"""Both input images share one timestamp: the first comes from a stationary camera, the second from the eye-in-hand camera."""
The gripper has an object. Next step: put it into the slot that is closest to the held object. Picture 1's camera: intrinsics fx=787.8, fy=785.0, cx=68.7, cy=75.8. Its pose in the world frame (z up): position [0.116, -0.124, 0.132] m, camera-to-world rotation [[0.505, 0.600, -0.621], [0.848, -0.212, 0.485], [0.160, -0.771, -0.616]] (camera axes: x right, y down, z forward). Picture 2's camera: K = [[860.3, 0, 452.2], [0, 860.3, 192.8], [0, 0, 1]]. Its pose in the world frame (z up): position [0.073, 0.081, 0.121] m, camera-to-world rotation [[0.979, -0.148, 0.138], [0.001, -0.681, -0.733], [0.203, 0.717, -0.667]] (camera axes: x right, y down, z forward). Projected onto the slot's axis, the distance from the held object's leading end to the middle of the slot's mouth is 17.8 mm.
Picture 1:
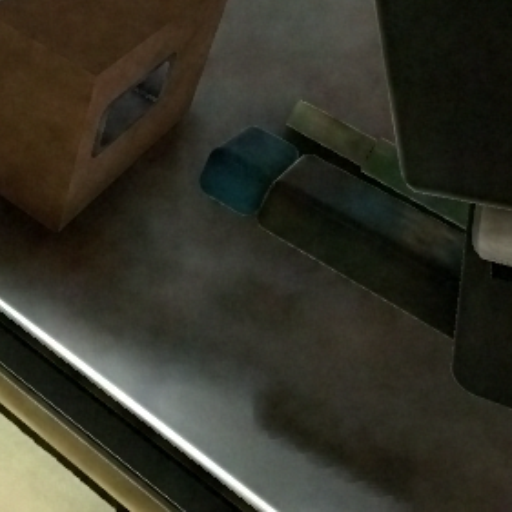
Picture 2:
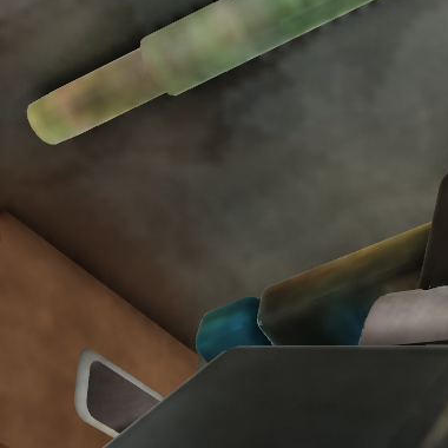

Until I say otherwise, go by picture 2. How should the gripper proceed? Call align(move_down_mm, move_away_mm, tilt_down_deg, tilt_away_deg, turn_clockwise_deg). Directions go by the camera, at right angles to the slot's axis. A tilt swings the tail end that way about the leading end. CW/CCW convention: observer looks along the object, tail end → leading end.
align(0.2, 0.2, -2, 1, -16)
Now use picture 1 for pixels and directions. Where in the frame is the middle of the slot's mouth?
[135, 103]
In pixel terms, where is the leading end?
[221, 152]
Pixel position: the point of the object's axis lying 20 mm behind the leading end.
[329, 212]
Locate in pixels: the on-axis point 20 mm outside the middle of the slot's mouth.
[232, 159]
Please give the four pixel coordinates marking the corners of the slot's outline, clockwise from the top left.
[109, 107], [171, 57], [158, 99], [98, 151]
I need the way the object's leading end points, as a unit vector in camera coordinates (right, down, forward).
[-0.79, -0.45, 0.41]
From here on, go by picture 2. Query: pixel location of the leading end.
[225, 369]
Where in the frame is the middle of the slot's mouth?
[132, 411]
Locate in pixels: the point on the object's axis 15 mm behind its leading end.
[309, 338]
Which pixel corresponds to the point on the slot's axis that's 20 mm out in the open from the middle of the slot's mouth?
[238, 365]
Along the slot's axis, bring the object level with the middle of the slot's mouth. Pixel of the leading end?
[131, 410]
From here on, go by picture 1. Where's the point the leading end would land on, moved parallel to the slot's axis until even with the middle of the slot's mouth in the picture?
[136, 102]
